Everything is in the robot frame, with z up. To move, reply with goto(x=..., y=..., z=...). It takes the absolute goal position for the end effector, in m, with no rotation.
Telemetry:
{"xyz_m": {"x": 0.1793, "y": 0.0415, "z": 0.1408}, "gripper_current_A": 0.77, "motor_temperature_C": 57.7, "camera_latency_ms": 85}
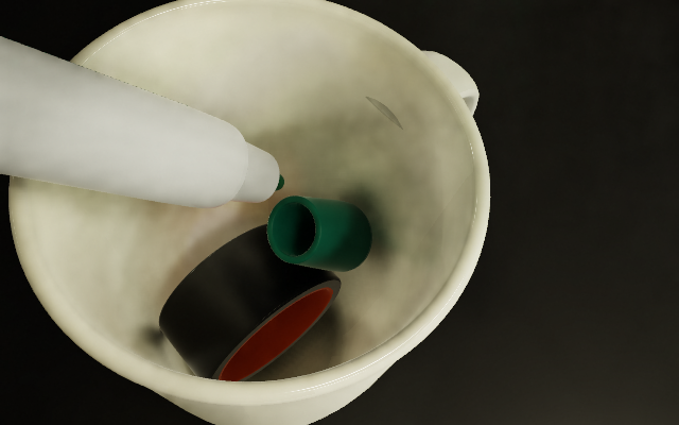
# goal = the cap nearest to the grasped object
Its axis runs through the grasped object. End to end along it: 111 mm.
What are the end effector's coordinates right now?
{"x": 0.1793, "y": 0.0415, "z": 0.1408}
